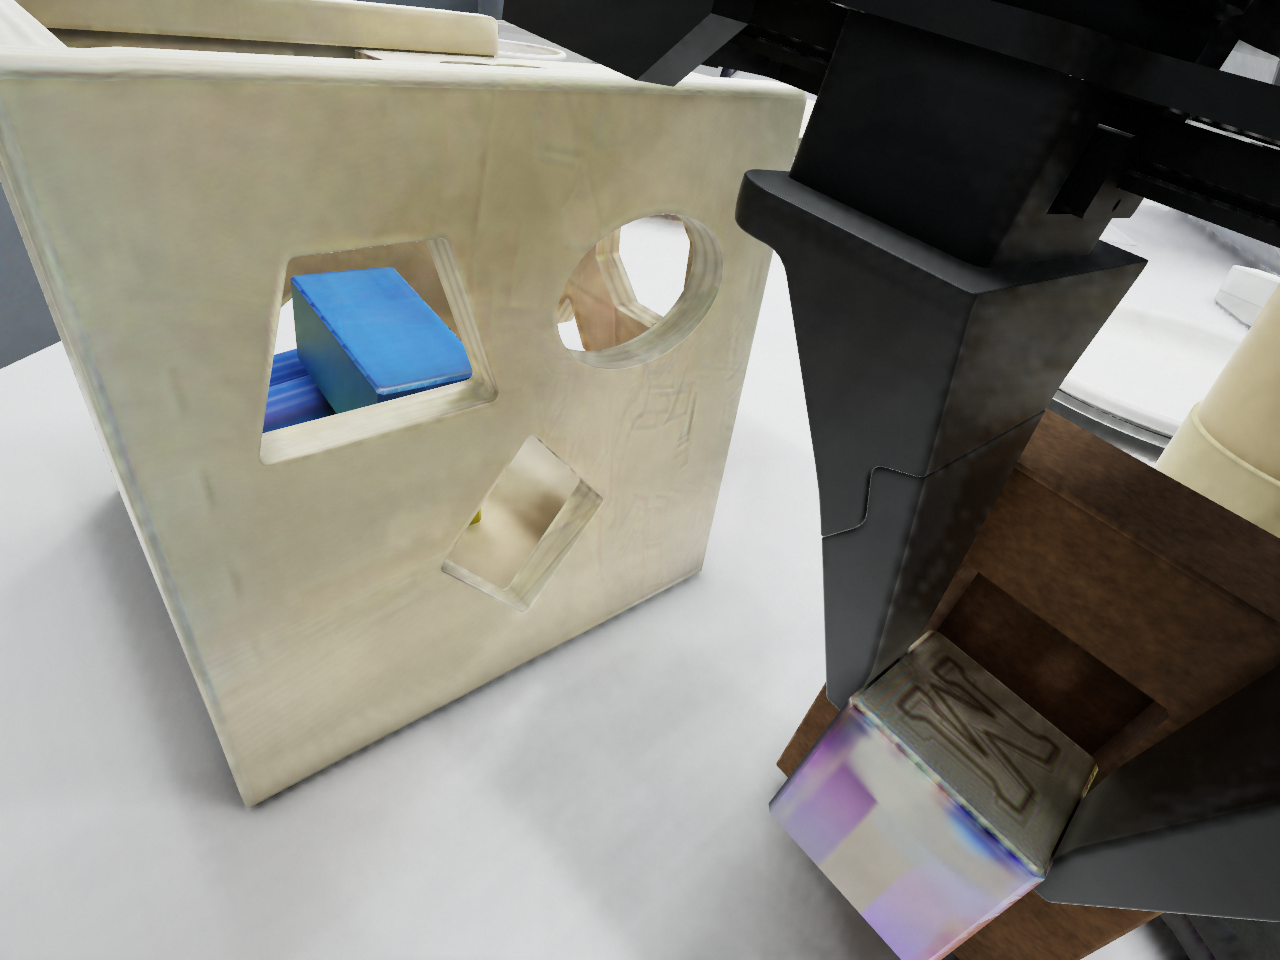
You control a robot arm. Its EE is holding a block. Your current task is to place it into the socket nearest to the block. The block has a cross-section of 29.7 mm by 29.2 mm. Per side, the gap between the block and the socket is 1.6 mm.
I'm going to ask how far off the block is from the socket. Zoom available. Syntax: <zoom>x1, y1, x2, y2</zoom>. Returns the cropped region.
<zoom>680, 430, 1210, 960</zoom>
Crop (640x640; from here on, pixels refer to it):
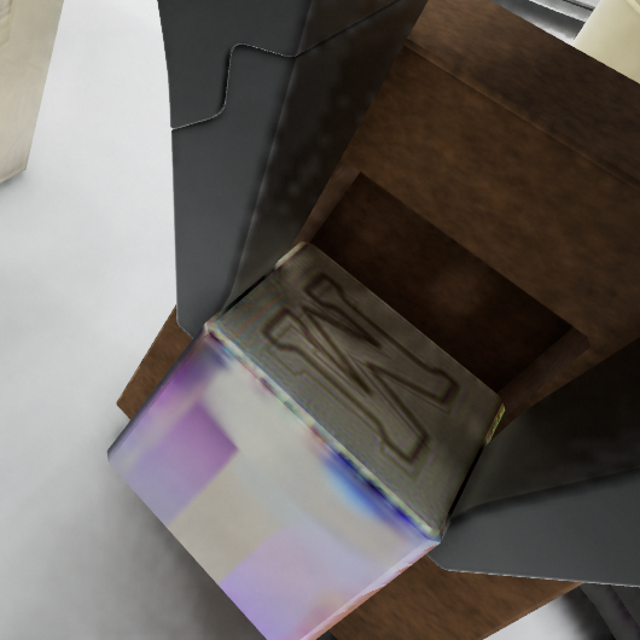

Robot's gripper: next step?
Swing the block's back end 10° to the far side, pivoting on its leading end. Move the block 10.2 mm to the near side. Then guide it straight in.

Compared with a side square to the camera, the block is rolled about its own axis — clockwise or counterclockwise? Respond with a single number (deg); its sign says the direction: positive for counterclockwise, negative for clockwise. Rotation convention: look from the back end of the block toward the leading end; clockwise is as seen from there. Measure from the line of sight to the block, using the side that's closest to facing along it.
-3
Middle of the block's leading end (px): x=340, y=378
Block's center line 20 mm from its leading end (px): x=280, y=450
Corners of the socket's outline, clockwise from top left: x=344, y=160, x=596, y=342, x=441, y=470, x=247, y=299
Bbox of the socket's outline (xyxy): [247, 160, 596, 470]
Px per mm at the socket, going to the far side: 5.6
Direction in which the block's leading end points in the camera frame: [0.69, -0.18, 0.70]
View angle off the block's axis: 36°
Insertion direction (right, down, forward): [0.75, -0.31, 0.59]
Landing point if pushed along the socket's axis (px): x=358, y=358
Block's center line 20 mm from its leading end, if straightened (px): x=265, y=462
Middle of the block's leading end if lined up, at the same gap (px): x=375, y=337
